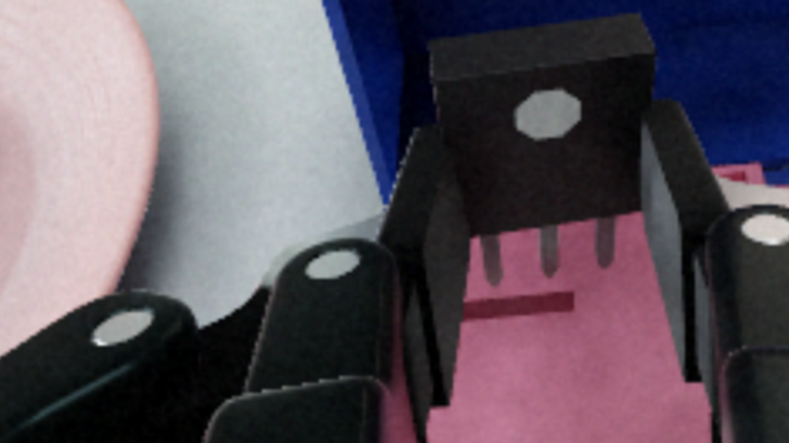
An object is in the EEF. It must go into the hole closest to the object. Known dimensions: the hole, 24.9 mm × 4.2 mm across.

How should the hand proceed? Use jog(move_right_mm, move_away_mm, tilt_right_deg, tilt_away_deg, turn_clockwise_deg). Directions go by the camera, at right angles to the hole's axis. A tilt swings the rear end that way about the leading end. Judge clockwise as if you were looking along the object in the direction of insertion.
jog(-7.7, 0.3, -2, -11, 5)
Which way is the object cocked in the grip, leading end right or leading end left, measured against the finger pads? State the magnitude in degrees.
3° left
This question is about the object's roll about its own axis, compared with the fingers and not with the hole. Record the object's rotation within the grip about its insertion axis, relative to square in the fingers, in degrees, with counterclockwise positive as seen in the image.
+7°
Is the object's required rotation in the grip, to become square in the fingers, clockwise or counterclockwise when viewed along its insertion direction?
Clockwise
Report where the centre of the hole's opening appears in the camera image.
(512, 306)
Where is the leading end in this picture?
(549, 276)
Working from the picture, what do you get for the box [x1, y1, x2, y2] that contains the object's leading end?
[489, 262, 609, 289]
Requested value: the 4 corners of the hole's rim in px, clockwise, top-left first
(448, 302), (574, 290), (577, 310), (448, 323)
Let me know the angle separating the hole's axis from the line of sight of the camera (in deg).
21
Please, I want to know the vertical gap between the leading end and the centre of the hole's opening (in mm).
13.0
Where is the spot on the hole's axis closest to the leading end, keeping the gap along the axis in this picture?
(507, 279)
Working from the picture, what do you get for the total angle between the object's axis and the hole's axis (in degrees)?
11
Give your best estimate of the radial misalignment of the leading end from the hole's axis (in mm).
7.7
